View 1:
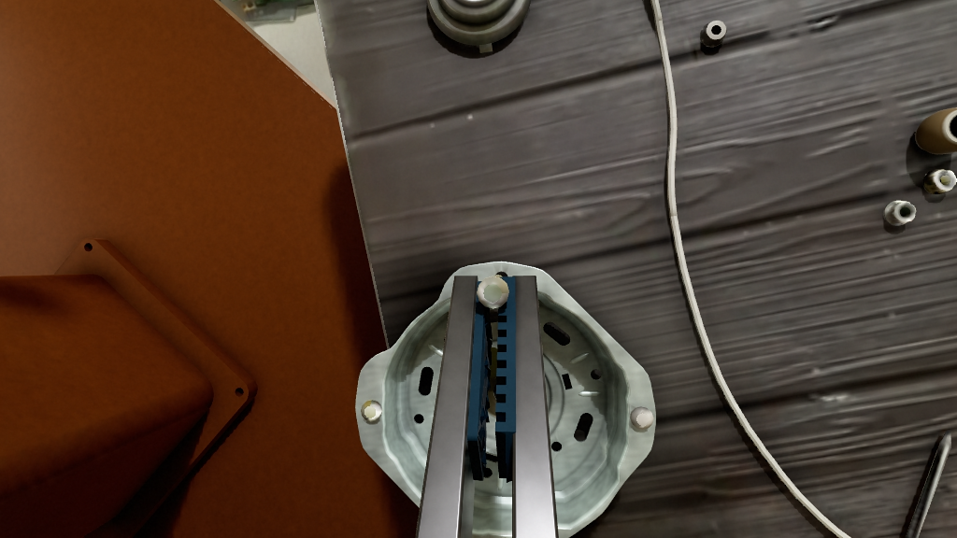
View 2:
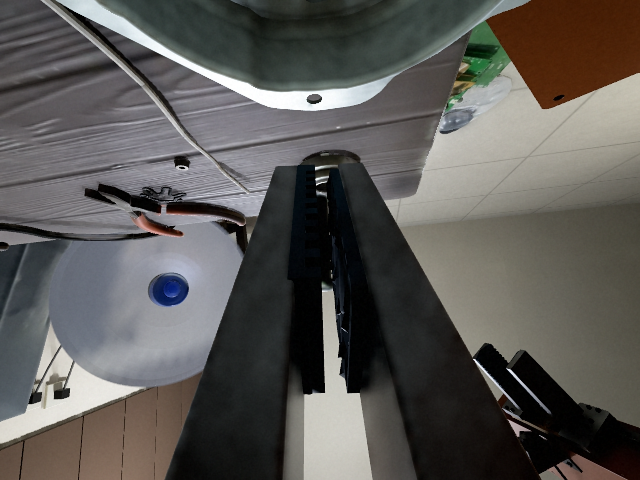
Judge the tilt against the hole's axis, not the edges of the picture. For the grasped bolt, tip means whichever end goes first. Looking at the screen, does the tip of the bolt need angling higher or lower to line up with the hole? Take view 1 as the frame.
Lower
